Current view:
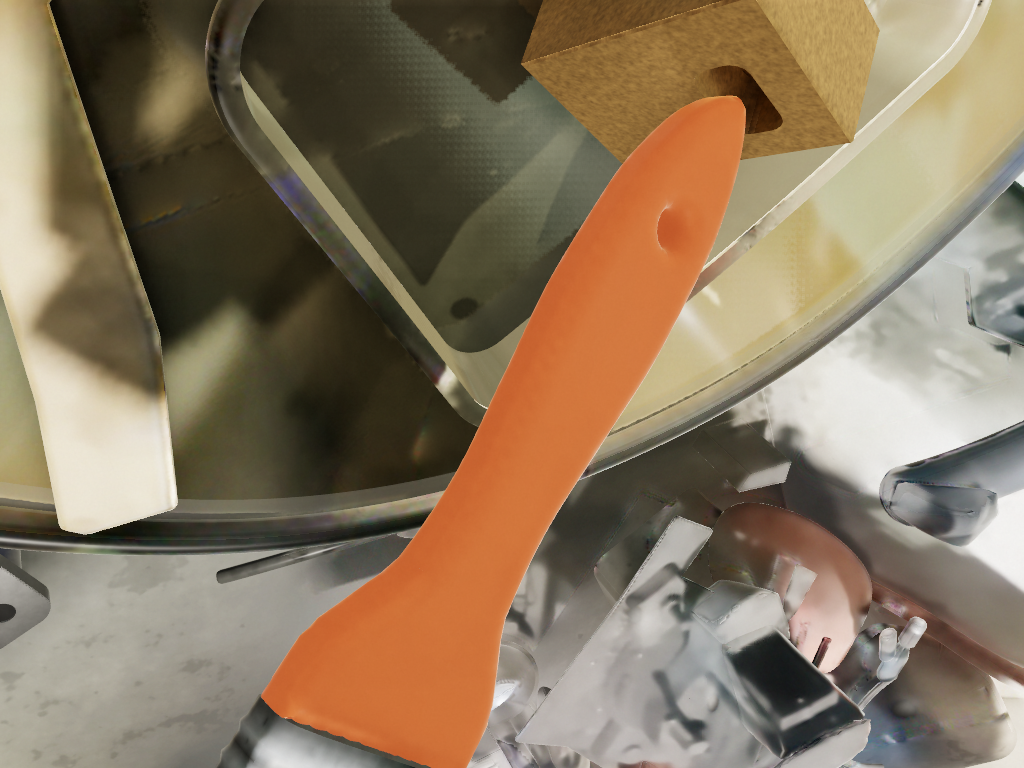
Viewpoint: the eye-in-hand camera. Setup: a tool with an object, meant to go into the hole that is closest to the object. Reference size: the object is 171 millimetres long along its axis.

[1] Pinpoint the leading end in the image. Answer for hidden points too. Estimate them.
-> [728, 101]

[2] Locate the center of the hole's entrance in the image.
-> [738, 101]

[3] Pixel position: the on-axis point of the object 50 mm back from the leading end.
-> [584, 355]

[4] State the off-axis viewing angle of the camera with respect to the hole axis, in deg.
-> 55°

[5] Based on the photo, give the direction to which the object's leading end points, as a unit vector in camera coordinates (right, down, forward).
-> [0.49, -0.84, 0.23]

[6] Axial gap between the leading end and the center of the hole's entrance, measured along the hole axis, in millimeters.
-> 2.6 mm

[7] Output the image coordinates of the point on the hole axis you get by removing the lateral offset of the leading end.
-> [735, 114]

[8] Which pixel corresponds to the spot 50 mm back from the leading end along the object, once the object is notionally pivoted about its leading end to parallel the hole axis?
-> [648, 384]

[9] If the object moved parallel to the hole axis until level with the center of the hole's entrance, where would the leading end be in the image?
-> [731, 88]

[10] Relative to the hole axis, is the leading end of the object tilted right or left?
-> Right

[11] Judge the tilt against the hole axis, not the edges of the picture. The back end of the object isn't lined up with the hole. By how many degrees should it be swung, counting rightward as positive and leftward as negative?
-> +12°

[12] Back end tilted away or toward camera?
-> toward

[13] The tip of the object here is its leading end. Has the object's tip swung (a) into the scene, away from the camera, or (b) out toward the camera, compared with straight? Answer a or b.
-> a

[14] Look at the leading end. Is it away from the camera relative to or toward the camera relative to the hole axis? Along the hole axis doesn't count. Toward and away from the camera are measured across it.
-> Toward

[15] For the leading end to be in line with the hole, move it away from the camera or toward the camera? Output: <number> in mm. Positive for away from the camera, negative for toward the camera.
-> 3.1

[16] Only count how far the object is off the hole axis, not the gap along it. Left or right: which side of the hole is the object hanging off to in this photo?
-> left

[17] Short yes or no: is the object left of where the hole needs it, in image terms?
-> Yes
